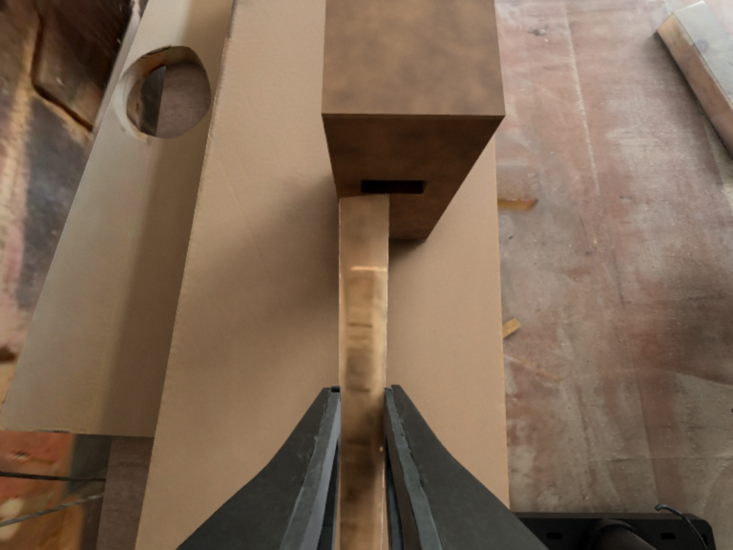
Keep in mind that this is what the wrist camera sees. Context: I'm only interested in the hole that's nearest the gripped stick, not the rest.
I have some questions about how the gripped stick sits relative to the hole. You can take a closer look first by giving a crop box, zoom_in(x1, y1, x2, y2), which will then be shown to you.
zoom_in(280, 130, 530, 380)
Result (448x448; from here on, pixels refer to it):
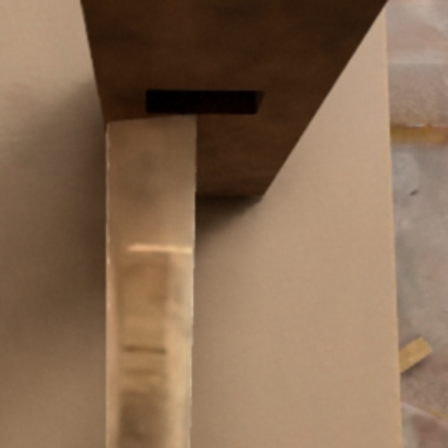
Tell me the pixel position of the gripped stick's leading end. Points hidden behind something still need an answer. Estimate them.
(153, 117)
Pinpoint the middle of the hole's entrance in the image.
(202, 102)
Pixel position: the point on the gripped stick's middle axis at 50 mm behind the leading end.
(154, 391)
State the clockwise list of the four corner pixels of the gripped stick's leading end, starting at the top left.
(109, 113), (197, 113), (195, 120), (110, 121)
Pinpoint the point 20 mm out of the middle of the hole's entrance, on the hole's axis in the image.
(204, 207)
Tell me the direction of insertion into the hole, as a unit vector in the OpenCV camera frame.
[0.01, -0.98, 0.20]
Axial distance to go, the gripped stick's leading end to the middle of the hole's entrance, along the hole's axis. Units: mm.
2 mm
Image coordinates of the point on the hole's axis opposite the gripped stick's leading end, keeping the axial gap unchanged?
(202, 113)
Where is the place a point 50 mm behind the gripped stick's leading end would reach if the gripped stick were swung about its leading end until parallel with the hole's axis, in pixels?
(151, 394)
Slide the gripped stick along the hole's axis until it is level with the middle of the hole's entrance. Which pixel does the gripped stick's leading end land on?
(153, 106)
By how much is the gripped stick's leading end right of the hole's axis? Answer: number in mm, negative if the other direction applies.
-9
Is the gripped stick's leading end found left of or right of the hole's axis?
Left
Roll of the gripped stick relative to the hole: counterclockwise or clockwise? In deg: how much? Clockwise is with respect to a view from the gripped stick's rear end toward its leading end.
0 degrees
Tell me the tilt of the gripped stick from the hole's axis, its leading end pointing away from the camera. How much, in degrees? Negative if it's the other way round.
-6
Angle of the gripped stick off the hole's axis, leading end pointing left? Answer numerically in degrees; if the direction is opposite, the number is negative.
0
